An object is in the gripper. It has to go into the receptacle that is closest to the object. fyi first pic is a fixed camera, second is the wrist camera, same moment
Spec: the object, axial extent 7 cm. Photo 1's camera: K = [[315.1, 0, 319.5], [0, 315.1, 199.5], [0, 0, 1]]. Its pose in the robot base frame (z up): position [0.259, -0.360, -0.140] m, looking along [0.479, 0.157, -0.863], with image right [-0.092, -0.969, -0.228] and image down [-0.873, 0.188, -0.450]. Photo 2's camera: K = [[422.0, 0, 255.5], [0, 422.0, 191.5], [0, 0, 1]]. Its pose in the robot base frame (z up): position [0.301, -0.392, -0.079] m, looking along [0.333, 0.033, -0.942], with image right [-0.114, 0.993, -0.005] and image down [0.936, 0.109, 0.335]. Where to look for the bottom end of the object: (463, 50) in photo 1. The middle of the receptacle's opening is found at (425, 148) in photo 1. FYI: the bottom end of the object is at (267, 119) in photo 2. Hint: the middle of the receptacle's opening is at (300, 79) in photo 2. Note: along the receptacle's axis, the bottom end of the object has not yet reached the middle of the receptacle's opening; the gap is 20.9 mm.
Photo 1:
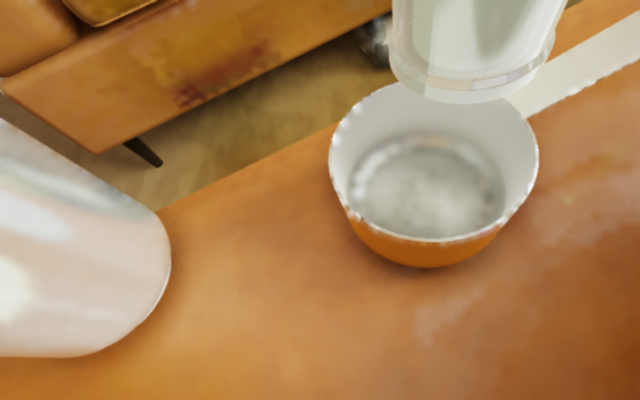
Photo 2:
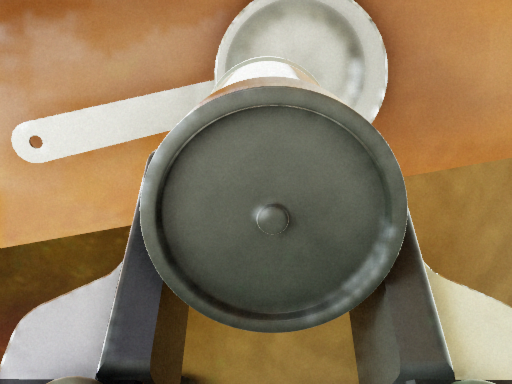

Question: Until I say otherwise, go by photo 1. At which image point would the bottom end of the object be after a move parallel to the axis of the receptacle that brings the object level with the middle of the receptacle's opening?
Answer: (451, 113)
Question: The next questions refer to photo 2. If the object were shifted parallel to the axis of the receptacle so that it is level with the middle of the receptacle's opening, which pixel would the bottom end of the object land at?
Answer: (266, 108)
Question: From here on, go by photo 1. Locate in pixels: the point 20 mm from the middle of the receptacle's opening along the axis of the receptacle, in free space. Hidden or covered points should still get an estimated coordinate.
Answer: (430, 94)
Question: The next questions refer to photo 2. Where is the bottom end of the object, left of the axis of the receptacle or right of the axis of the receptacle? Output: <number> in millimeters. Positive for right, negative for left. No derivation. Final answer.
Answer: -10.8
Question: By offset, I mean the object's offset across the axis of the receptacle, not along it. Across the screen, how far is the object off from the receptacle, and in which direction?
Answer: 10.8 mm to the left
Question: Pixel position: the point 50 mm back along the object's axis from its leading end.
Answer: (270, 173)
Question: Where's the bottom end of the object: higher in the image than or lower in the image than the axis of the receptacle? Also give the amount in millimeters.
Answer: lower, 8.8 mm
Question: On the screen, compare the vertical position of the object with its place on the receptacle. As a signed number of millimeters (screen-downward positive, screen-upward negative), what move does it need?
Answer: -8.8 mm
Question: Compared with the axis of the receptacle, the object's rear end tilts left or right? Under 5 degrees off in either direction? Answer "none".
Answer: none
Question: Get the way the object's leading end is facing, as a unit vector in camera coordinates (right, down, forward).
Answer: [0.02, -0.34, 0.94]
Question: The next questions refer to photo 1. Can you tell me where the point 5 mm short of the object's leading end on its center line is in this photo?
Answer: (467, 29)
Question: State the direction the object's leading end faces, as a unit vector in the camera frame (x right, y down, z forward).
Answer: [0.22, 0.46, 0.86]
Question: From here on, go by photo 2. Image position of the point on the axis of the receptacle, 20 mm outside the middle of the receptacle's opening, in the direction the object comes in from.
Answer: (307, 86)
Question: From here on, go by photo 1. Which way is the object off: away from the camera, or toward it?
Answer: away
